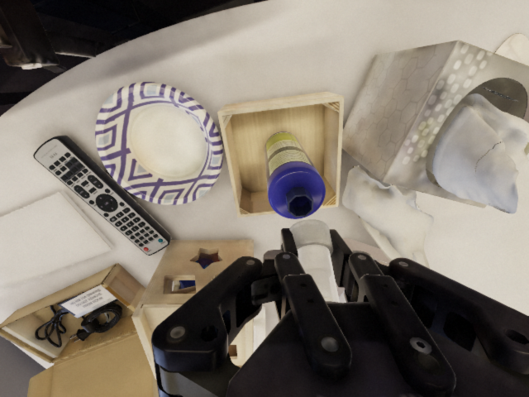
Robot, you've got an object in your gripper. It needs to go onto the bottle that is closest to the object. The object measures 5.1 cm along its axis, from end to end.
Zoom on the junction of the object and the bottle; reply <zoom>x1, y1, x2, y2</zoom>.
<zoom>250, 190, 380, 320</zoom>
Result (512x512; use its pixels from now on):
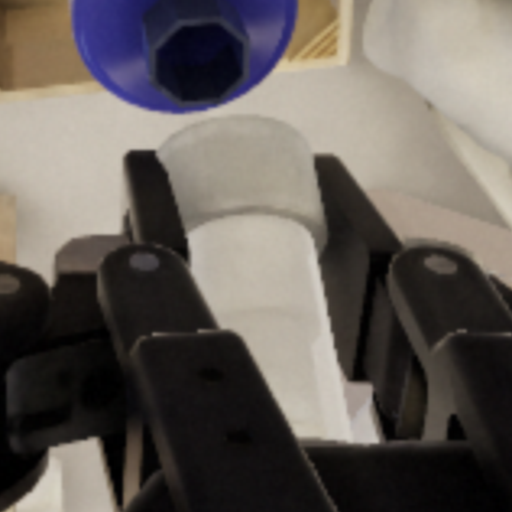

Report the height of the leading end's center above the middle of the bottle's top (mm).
31.1

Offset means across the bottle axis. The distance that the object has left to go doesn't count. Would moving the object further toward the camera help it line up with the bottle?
Yes

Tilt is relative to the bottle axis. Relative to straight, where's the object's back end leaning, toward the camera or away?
It's leaning away from the camera.

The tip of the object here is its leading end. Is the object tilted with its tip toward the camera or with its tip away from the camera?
It's tilted 18° with its tip toward the camera.

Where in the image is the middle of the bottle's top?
[200, 63]

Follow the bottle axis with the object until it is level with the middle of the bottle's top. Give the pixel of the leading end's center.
[201, 72]

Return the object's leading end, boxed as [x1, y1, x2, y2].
[152, 113, 311, 205]

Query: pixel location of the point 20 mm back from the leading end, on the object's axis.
[246, 266]

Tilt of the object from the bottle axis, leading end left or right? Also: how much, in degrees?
8° right

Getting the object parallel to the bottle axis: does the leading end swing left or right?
Left

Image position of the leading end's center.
[231, 162]

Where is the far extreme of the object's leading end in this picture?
[247, 202]

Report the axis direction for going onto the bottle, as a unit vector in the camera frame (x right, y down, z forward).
[-0.03, -0.47, 0.88]
